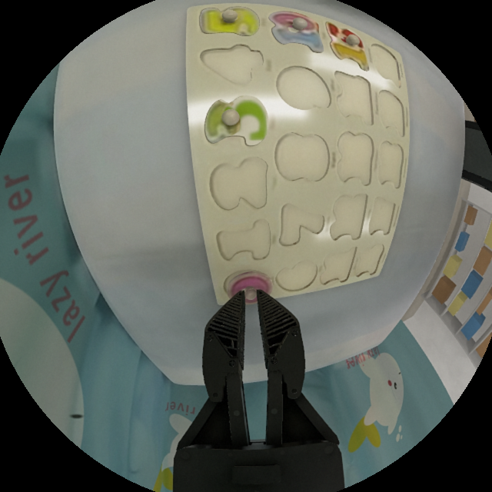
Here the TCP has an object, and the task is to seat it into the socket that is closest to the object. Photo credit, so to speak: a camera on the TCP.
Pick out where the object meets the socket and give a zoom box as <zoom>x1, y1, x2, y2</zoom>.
<zoom>210, 230, 310, 330</zoom>
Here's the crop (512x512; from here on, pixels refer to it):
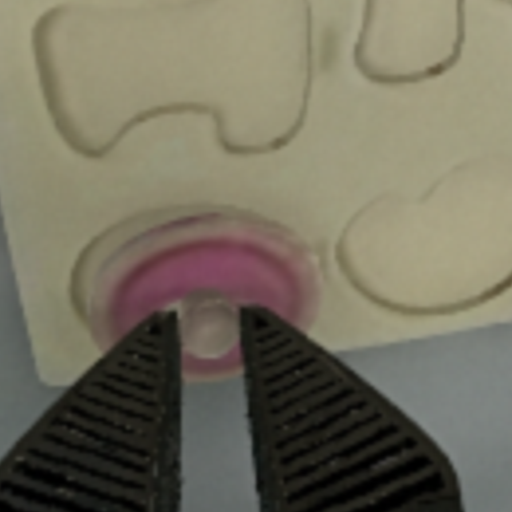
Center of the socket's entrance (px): (185, 285)
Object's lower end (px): (205, 300)
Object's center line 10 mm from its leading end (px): (214, 335)
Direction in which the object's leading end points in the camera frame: [-0.14, -0.44, 0.89]
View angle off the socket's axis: 43°
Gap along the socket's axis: 5 mm
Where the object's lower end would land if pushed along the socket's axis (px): (202, 282)
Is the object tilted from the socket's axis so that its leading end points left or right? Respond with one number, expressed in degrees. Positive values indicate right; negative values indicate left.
-2
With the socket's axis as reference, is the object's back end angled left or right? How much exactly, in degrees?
Right, 2°
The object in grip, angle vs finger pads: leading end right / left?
Left
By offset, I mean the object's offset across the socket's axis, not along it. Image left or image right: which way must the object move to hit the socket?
Image left
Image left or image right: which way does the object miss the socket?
Image right
